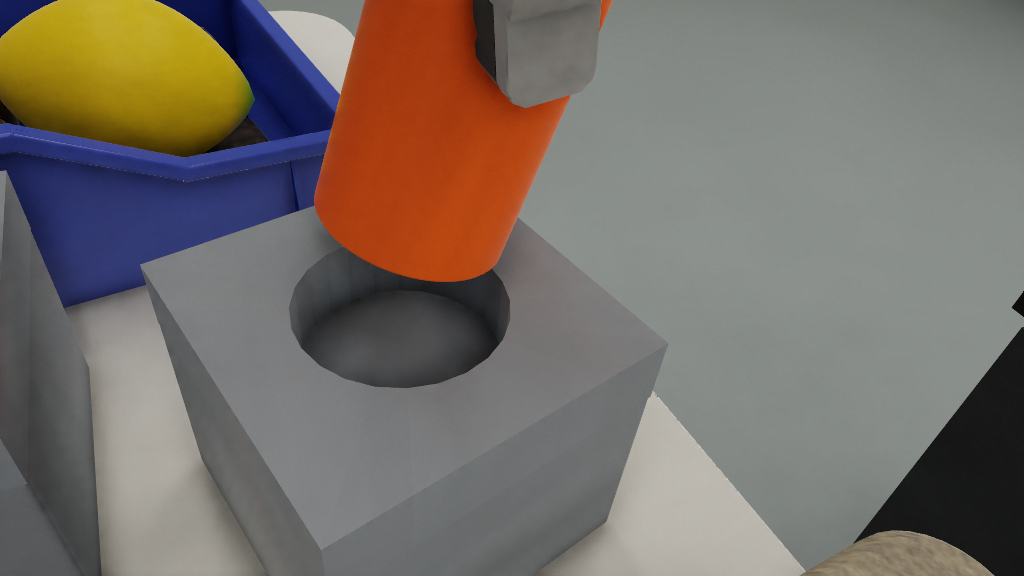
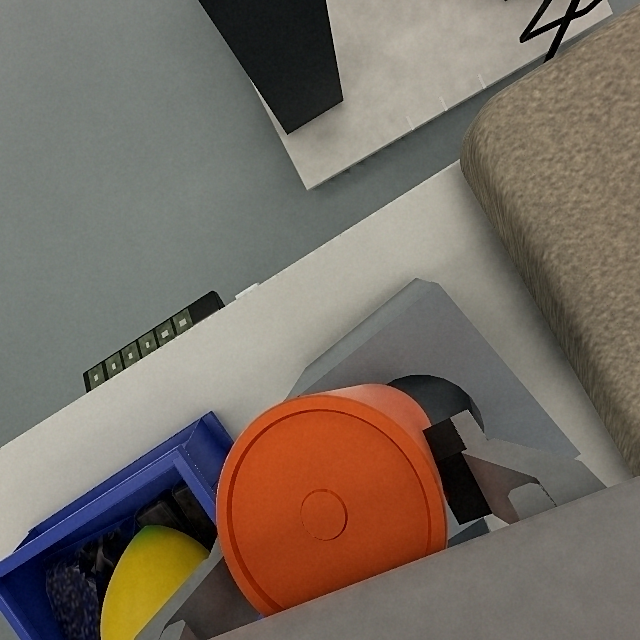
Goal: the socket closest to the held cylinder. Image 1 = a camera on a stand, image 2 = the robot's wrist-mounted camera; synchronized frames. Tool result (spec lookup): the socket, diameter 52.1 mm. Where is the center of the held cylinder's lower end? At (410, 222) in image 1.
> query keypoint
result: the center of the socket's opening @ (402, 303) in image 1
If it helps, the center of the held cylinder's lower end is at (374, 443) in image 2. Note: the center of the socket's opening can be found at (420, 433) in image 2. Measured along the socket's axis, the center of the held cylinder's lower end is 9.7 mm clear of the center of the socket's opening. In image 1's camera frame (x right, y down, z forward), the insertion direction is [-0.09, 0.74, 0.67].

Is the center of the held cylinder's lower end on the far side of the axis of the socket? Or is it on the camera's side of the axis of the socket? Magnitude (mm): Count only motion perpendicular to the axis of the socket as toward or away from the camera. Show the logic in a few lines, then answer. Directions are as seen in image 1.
Image 1: leading end at (410, 222), socket at (402, 303)
Image 2: leading end at (374, 443), socket at (420, 433)
Let g be the gap along the axis, d the offset away from image 1's camera, and s the offset to the right in image 1
s ≈ 2.0 mm
In image 1 it looks 20.5 mm out along the axis: 0.72 g + 0.69 d - 0.01 s = 20.5
In image 2 it looks -19.0 mm across the axis (right is positive): -0.99 d + 0.15 s = -19.0
Solving: g = 9.8 mm, d = 19.5 mm
Answer: 19.5 mm to the far side
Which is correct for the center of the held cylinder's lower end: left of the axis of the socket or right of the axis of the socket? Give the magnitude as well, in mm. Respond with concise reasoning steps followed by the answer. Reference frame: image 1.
Leading end at (410, 222), socket at (402, 303)
Gap along the axis ≈ 9.7 mm
Pushed straight in, it lands at (410, 251)
Its miss has a component of 8.1 px right
Scale that way ≈ 4.02 px/mm
Offset = 8.1 / 4.02 = 2.0 mm
Answer: 2.0 mm right
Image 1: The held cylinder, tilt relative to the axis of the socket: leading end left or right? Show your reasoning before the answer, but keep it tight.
Leading end at (410, 222)
30 mm back along its center line: (447, 116)
If it were straight, that would be at (410, 116)
The difference has a component of 36.9 px right
At about 4.41 px/mm, that's 36.9 / 4.41 = 8.4 mm
Its tail end leans asin(8.4 / 30) = 16° that way, so its leading end points left
Answer: left
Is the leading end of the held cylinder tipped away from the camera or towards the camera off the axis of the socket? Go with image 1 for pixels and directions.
towards
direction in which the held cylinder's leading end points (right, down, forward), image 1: [-0.36, 0.76, 0.54]
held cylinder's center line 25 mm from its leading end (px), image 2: (365, 455)
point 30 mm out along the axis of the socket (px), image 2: (430, 469)
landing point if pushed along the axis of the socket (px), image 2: (374, 433)
